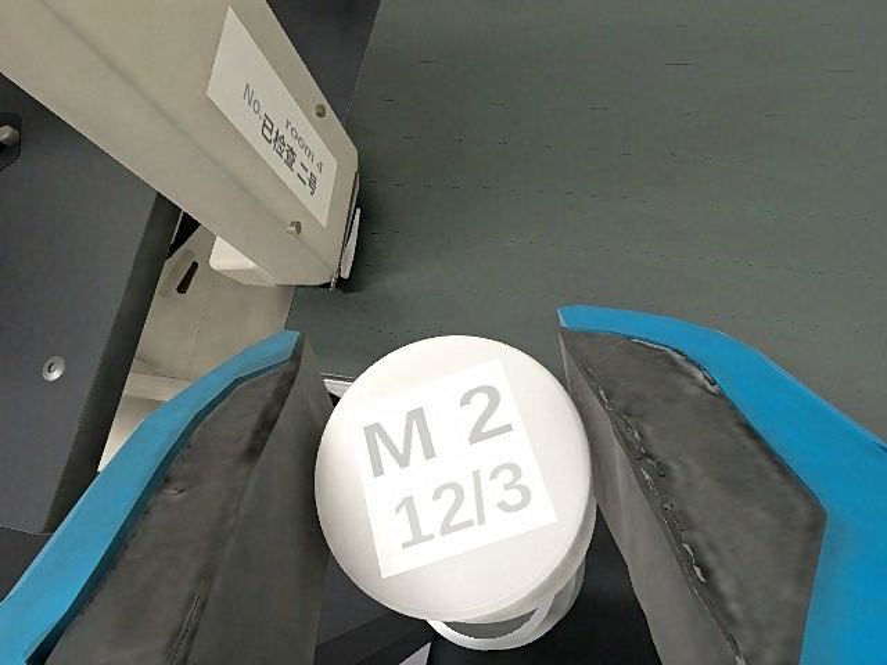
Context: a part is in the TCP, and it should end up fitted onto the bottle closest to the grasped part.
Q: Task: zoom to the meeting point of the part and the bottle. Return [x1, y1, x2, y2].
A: [270, 255, 680, 665]
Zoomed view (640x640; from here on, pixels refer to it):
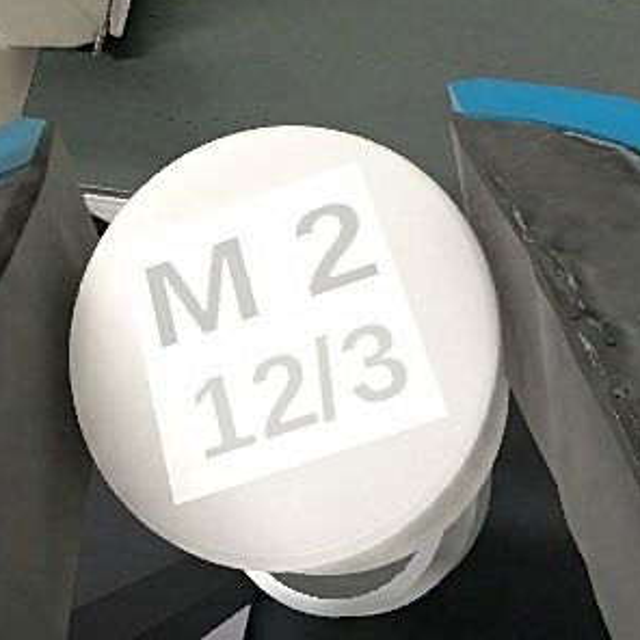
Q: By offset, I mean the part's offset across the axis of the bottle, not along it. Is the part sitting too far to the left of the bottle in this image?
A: No
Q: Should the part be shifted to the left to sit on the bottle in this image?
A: Yes
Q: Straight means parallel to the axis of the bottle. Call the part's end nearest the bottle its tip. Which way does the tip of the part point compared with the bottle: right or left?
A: Right
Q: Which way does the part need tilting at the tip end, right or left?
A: Left
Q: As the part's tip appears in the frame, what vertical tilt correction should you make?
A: Tip tilted up
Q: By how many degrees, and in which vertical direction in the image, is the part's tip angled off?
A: 7° down
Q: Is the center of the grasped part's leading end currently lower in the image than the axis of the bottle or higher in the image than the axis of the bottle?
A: Higher
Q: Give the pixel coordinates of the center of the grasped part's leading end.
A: (323, 373)
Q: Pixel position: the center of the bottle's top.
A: (328, 484)
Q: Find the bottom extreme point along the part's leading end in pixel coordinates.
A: (323, 574)
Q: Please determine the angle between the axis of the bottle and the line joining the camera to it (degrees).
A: 8
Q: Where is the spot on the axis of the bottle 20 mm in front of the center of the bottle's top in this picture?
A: (308, 496)
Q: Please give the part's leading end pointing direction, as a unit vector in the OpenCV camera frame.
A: [0.22, 0.42, 0.88]
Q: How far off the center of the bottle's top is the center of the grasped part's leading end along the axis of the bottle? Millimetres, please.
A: Can't tell exactly from nearly end-on: roughly 25 to 40 mm. A side view would settle it.
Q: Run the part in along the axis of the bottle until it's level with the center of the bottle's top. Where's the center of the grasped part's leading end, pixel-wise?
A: (354, 383)
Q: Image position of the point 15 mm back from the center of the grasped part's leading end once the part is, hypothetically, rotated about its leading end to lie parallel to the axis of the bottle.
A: (303, 367)
